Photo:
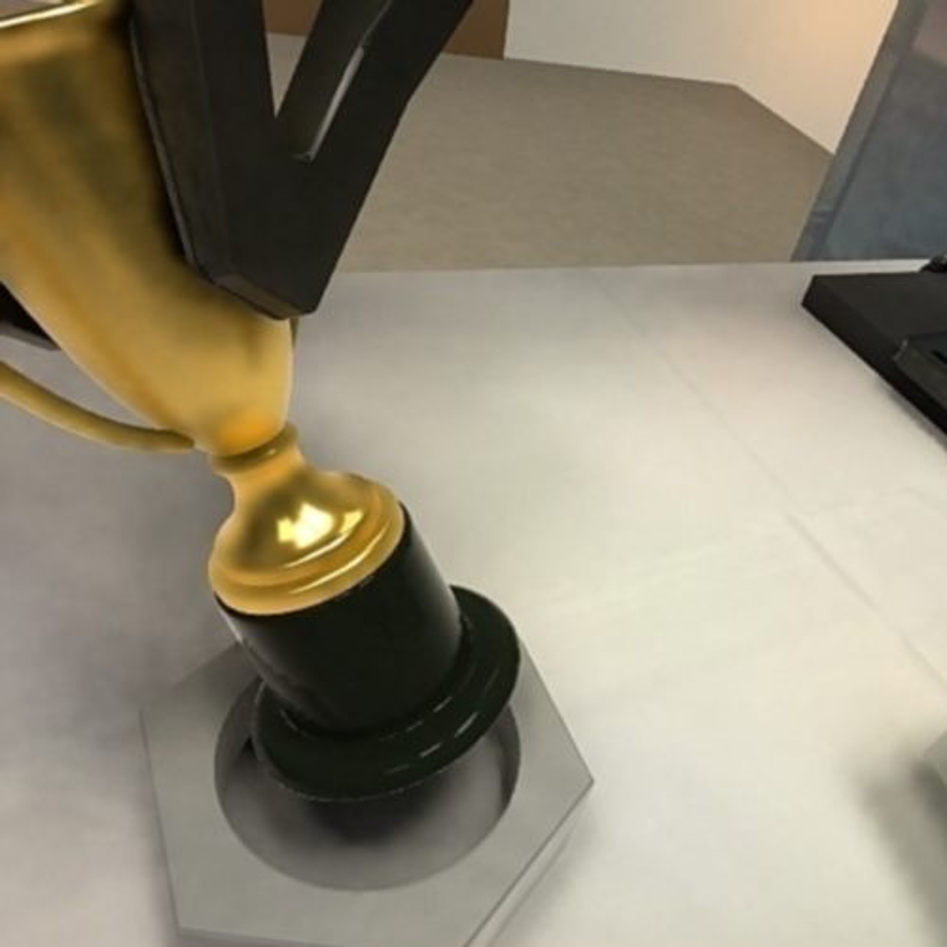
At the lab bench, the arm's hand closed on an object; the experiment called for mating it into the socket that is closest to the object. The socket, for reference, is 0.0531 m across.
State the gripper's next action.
Swing the object's top 23 degrees to the right and 10 degrees nearer to the camera, pivoting on its leading end. Shift the object 2.0 mm to the left and 5.9 mm nearer to the camera. Then push it straight in.
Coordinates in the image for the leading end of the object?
(389, 683)
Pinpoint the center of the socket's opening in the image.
(375, 745)
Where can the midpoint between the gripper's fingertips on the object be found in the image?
(129, 315)
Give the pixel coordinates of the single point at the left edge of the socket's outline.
(215, 748)
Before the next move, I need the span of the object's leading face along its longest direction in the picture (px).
287 px
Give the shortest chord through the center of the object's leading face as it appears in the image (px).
183 px
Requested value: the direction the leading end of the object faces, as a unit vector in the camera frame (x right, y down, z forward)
[0.18, 0.72, 0.67]
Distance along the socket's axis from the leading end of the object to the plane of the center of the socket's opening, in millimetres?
11.5 mm
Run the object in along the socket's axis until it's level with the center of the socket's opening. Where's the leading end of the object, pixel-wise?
(387, 718)
